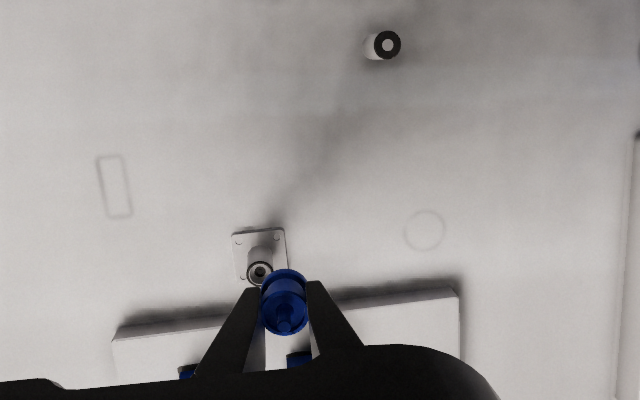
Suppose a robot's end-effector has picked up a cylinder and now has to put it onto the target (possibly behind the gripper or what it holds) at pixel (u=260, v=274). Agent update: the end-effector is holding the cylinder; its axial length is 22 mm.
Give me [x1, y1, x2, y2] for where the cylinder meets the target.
[240, 240, 370, 370]
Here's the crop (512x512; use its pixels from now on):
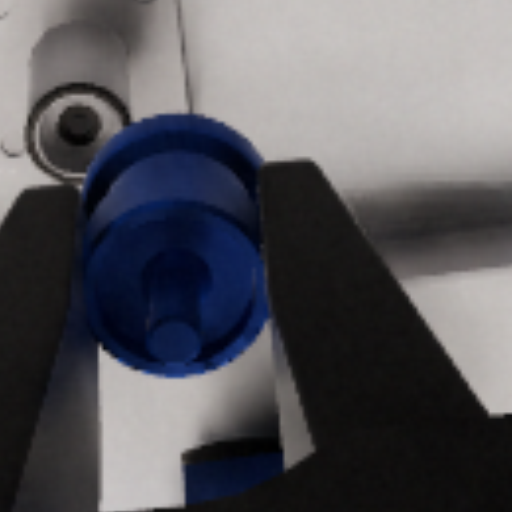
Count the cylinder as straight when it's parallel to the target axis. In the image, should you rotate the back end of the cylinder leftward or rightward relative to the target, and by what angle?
Rightward, 3.3°
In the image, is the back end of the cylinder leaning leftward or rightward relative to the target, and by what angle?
Leftward, 3.3°
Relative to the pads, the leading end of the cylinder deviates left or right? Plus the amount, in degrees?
0.0 deg
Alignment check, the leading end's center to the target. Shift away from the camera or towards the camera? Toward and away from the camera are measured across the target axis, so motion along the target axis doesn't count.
towards
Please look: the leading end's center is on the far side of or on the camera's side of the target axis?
far side
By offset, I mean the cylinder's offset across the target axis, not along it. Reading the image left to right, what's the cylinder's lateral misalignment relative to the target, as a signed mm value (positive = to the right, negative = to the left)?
+7 mm
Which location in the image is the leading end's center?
(178, 200)
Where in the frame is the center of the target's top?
(79, 136)
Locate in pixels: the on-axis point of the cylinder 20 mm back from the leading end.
(174, 327)
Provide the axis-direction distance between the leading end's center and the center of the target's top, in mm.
7 mm
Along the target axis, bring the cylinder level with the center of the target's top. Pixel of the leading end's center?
(174, 165)
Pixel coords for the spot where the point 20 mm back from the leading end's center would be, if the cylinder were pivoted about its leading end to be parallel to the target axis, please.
(192, 327)
